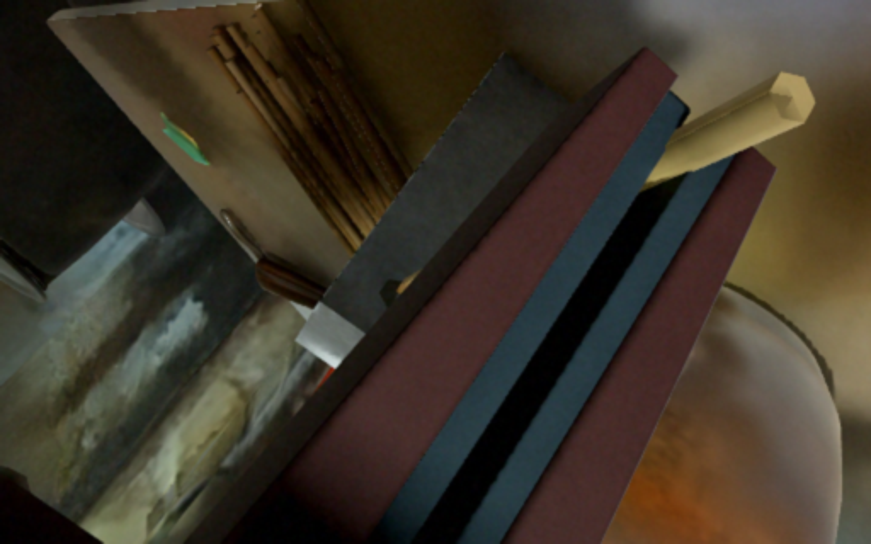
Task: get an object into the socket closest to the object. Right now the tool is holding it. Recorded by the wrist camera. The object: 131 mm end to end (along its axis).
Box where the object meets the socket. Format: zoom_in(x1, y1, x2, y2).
zoom_in(310, 210, 490, 390)
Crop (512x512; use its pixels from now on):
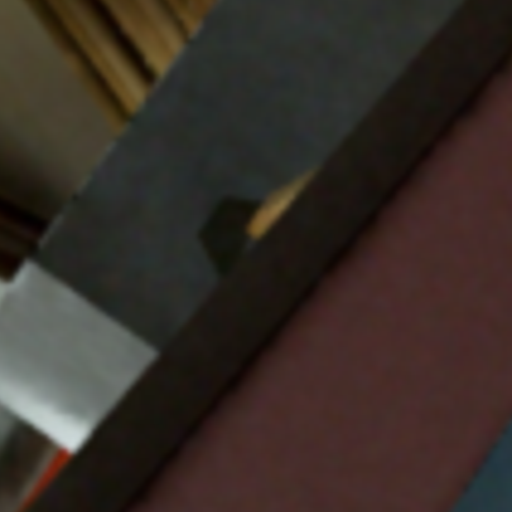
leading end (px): [255, 229]
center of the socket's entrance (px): [248, 243]
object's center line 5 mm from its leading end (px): [268, 223]
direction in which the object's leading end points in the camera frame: [-0.27, 0.13, 0.95]
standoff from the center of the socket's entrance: 5.4 mm
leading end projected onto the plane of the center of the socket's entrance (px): [241, 243]
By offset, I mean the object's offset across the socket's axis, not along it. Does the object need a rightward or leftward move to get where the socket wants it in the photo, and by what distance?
Rightward, 0.7 mm
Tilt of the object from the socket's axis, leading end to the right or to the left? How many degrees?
right, 1°
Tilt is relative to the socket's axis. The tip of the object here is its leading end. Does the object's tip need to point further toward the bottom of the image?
Yes
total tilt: 8°
